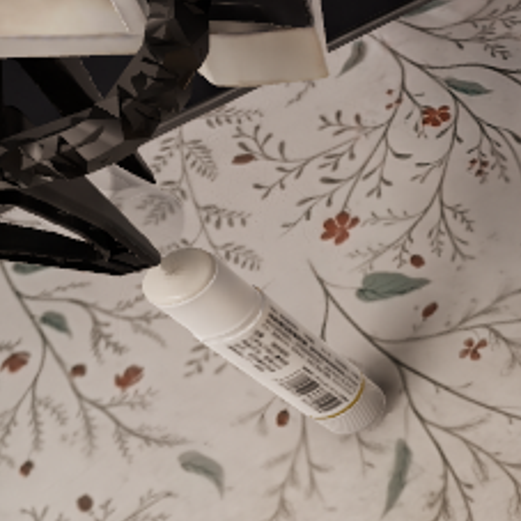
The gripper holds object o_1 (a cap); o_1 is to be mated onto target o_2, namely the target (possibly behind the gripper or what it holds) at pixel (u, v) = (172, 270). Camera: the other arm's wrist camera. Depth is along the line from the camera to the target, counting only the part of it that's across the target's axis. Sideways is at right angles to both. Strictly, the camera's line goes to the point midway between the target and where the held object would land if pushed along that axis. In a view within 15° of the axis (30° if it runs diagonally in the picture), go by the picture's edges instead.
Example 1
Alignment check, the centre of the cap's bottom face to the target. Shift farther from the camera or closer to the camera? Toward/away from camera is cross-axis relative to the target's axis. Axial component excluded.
Closer

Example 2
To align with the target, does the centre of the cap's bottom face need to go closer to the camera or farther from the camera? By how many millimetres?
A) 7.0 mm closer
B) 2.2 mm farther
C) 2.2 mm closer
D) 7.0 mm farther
A

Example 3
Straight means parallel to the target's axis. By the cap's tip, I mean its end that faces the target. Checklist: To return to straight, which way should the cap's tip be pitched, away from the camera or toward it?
The tip should be pitched 10° toward the camera.

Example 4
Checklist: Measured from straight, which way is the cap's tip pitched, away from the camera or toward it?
The tip is pitched 10° away from the camera.

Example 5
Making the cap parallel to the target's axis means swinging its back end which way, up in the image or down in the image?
Up

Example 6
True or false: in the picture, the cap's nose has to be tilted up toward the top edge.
False
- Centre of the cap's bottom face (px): (146, 228)
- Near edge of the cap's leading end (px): (175, 248)
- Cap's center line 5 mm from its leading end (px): (132, 220)
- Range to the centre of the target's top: 40.7 cm
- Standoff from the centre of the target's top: 11.1 mm
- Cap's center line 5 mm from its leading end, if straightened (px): (133, 217)
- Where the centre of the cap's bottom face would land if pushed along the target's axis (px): (175, 250)
